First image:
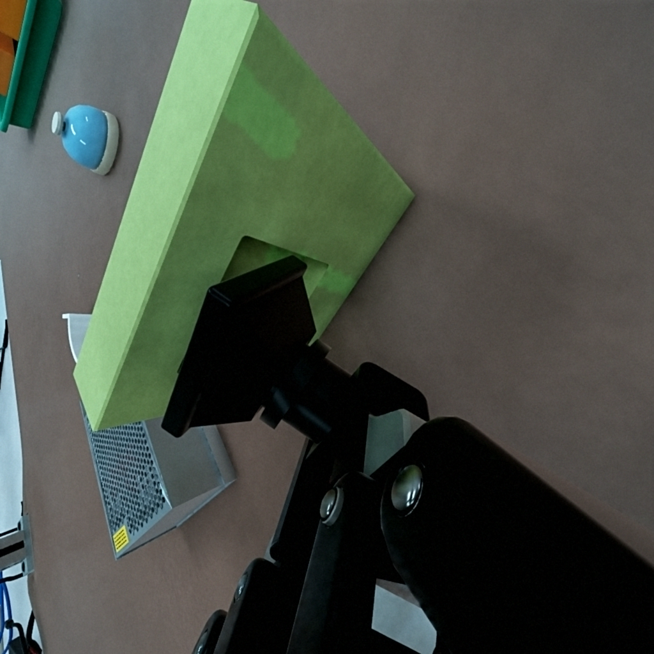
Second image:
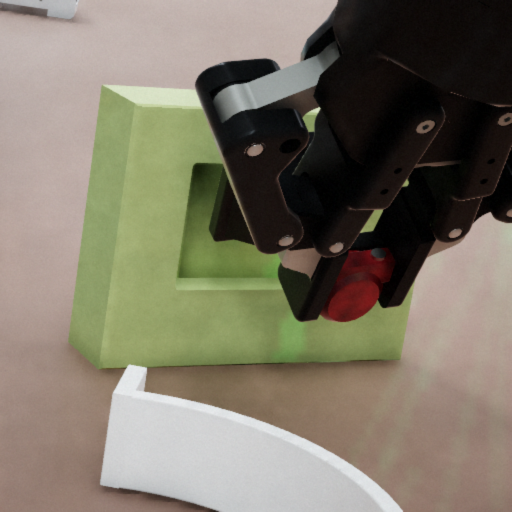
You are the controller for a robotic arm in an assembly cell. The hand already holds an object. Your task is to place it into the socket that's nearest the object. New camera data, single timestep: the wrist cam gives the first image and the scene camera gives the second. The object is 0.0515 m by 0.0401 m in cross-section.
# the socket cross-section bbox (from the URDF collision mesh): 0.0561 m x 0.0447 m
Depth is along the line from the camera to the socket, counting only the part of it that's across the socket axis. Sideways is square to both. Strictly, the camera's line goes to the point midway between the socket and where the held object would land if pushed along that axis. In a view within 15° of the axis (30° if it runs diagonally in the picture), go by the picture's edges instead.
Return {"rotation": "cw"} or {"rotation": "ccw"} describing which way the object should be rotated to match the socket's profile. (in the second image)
{"rotation": "cw"}
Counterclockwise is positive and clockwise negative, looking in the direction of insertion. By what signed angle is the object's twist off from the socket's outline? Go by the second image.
+9.9°
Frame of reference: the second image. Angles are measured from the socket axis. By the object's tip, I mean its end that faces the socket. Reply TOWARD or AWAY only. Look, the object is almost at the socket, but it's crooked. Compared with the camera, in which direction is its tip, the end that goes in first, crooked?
TOWARD
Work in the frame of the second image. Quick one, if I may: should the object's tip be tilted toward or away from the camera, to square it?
Away
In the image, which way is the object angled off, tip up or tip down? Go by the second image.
Tip up
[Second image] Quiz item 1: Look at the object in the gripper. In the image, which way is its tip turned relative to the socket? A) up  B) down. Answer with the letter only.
A
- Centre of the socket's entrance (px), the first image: (258, 315)
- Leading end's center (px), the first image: (228, 335)
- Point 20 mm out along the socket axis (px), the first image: (288, 349)
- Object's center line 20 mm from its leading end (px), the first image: (281, 374)
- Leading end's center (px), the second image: (287, 176)
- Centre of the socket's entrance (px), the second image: (256, 228)
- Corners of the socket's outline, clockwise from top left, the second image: (193, 162), (336, 167), (315, 289), (174, 290)
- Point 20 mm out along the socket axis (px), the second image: (284, 245)
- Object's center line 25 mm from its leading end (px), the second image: (316, 227)
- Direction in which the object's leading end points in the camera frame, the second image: [-0.36, -0.68, 0.63]
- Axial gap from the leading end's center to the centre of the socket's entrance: 13.3 mm
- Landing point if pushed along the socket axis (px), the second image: (268, 166)
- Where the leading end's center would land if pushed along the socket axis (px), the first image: (208, 309)
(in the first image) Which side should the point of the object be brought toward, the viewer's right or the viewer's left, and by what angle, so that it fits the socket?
The viewer's right, 14.7°
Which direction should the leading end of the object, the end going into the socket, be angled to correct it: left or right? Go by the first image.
right
